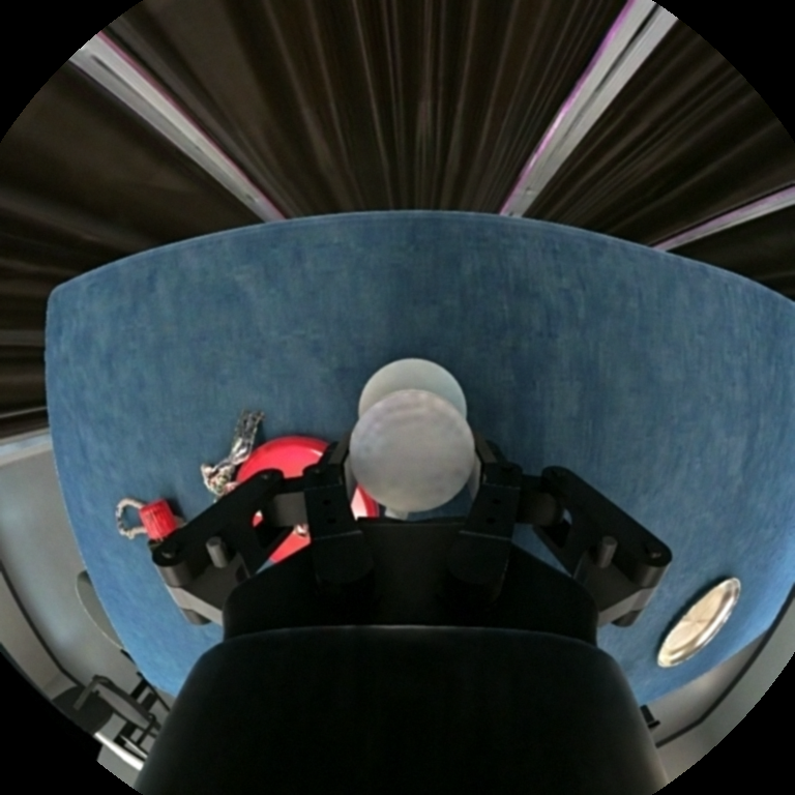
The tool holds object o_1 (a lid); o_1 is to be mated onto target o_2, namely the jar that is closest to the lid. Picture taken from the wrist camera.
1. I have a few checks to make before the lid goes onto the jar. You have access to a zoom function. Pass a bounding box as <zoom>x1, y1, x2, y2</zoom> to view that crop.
<zoom>270, 330, 540, 600</zoom>
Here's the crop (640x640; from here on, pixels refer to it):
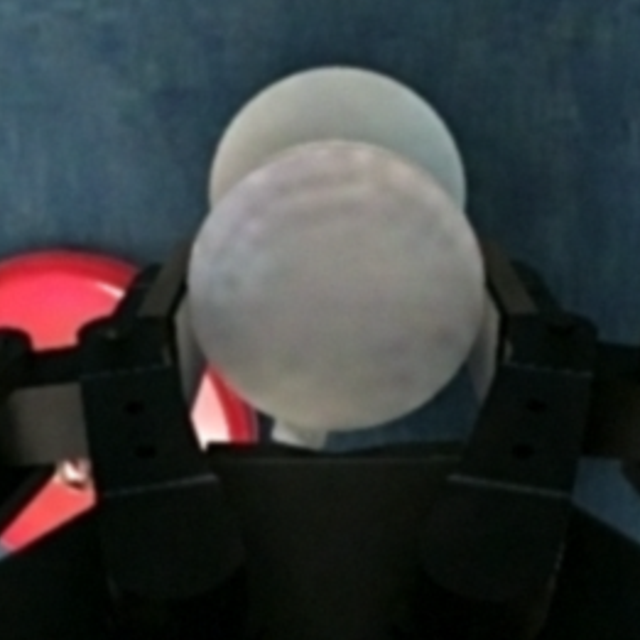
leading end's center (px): (336, 281)
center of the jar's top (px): (337, 197)
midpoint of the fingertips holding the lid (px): (336, 291)
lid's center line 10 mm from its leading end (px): (336, 296)
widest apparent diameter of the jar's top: 257 px
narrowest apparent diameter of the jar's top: 249 px
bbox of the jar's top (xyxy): [208, 66, 465, 320]
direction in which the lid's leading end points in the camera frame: [0.05, -0.12, 0.99]
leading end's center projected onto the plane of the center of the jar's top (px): (336, 274)
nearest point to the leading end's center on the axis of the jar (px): (337, 201)
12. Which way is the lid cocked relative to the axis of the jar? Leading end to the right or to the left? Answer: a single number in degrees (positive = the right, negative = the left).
0
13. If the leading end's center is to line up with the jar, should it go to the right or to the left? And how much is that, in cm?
right, 0.01 cm
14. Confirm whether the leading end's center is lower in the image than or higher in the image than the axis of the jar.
lower
